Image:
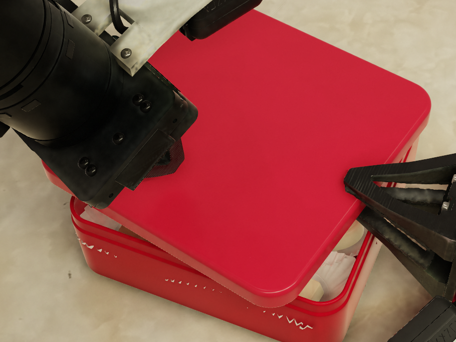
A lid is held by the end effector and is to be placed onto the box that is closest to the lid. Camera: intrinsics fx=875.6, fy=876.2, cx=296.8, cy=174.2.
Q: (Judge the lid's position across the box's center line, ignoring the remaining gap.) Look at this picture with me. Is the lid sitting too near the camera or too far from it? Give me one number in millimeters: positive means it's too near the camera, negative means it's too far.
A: -2.0 mm
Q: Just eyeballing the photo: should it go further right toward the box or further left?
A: It should go further right.
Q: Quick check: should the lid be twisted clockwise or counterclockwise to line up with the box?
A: counterclockwise
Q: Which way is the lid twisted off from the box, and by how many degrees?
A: Clockwise, 11.9°
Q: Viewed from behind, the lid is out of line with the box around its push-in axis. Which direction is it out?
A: Clockwise
